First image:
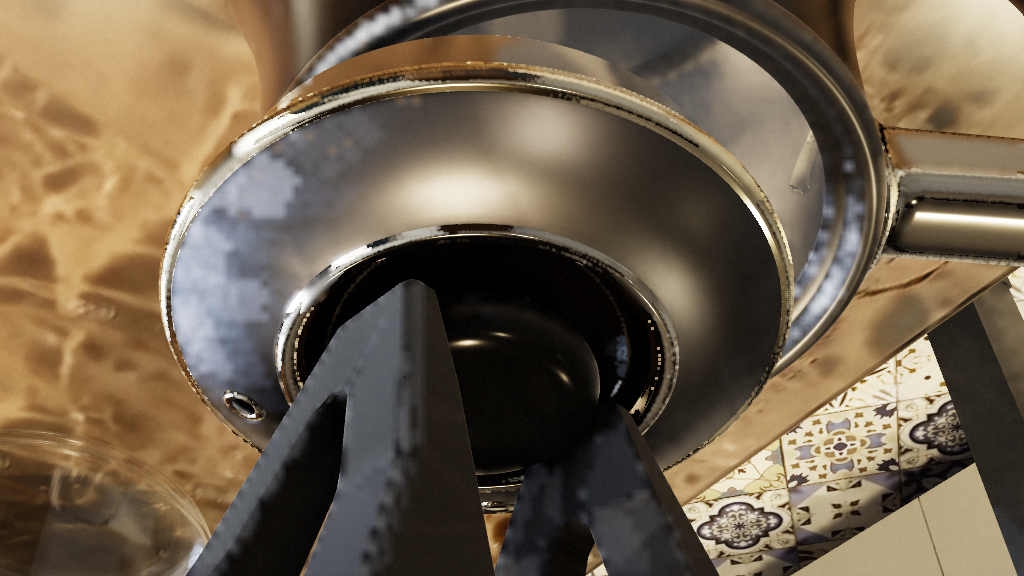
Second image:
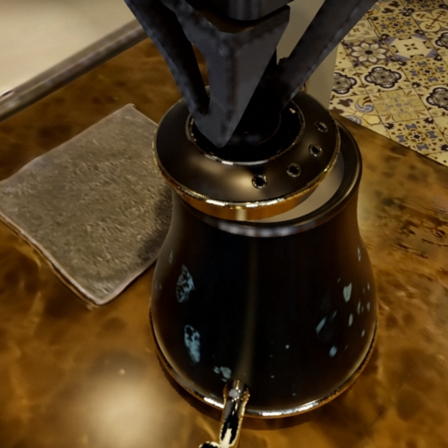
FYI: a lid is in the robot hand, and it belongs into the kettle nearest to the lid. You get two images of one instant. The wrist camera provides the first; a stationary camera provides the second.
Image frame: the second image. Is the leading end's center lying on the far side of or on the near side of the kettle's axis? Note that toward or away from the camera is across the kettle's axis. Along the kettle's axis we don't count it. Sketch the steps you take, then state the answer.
The second image: leading end at [245, 161], kettle at [264, 155]
The first image: leading end at [479, 253], kettle at [567, 253]
Let g be the gap along the axis, d the offset away from the second image's camera, and s the offset to the right in the second image
s ≈ -8.6 mm
In the second image it looks -2.6 mm out along the axis: 0.73 g + 0.68 d + 0.02 s = -2.6
In the first image it looks -12.0 mm across the axis (right is positive): 1.0 d - 0.01 s = -12.0
Solving: g = 7.9 mm, d = -12.1 mm
So: near side

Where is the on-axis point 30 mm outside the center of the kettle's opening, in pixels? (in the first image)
[580, 414]

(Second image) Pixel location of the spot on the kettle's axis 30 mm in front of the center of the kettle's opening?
[265, 102]

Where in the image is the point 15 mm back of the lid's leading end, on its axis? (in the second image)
[244, 135]

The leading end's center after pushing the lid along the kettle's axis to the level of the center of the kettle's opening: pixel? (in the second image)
[245, 173]

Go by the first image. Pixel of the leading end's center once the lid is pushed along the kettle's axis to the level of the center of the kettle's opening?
[479, 215]

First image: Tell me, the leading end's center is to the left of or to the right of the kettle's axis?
left
